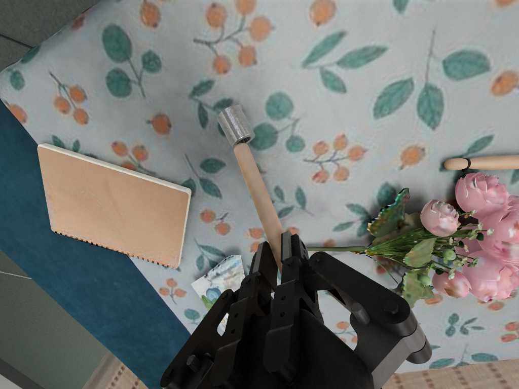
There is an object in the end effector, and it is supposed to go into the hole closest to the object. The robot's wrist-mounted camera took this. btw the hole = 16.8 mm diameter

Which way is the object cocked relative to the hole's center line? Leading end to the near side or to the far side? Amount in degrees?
20° to the far side

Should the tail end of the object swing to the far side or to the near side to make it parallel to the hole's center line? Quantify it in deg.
20° to the far side

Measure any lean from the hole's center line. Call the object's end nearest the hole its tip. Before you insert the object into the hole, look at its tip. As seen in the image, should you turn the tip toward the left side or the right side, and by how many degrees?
The left side, 6 degrees

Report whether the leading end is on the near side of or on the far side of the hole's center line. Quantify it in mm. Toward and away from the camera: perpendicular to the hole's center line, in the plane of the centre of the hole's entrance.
Can't tell exactly from this view: probably between 11 mm to the near side and 4 mm to the far side. A closer look or another angle would help.
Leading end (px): (240, 145)
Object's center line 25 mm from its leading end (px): (247, 165)
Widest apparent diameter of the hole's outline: 16 px
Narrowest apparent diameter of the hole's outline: 5 px
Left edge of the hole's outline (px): (236, 145)
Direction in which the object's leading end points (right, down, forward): [-0.34, -0.86, 0.38]
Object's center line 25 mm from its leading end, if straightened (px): (251, 166)
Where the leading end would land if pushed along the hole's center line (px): (238, 143)
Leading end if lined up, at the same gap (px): (245, 143)
